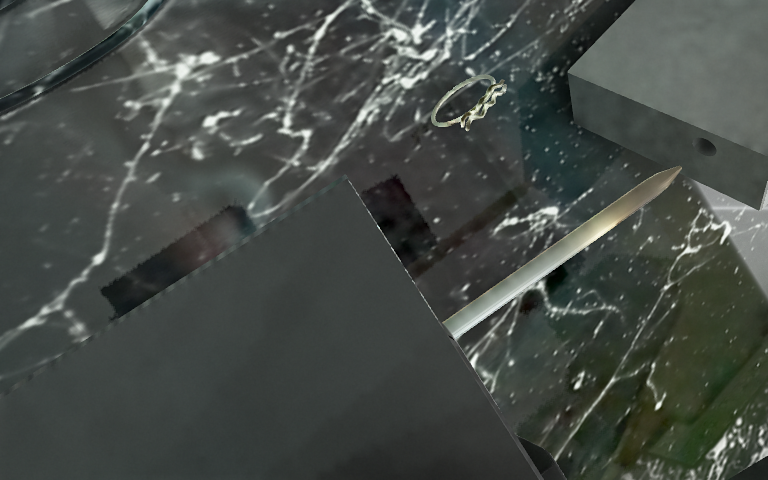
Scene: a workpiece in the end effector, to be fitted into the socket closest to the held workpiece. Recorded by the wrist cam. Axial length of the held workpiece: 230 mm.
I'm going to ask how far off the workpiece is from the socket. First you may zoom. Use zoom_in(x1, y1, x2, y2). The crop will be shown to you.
zoom_in(598, 100, 768, 270)
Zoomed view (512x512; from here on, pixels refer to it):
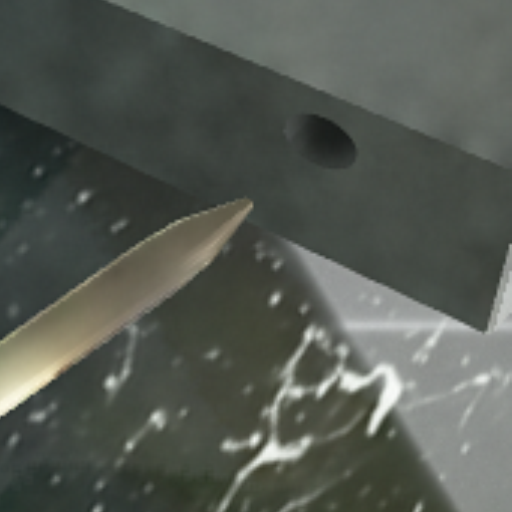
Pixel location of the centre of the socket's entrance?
(320, 141)
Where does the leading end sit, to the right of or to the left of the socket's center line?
left
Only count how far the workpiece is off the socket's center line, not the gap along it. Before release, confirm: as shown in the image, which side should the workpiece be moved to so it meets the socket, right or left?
Right
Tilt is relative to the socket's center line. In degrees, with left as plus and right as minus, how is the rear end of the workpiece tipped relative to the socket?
+12°
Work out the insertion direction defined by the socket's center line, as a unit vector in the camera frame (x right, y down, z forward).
[0.69, -0.71, 0.16]
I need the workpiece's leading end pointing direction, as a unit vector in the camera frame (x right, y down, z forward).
[0.82, -0.55, 0.14]
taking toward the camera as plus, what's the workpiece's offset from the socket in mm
-4.9 mm
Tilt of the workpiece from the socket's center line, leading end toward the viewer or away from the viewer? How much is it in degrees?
away, 2°
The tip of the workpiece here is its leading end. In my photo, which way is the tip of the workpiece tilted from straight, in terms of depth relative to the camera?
Away from the camera
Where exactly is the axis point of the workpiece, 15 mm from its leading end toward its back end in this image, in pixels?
(112, 299)
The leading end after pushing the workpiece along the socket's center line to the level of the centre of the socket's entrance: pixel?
(286, 159)
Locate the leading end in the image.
(248, 202)
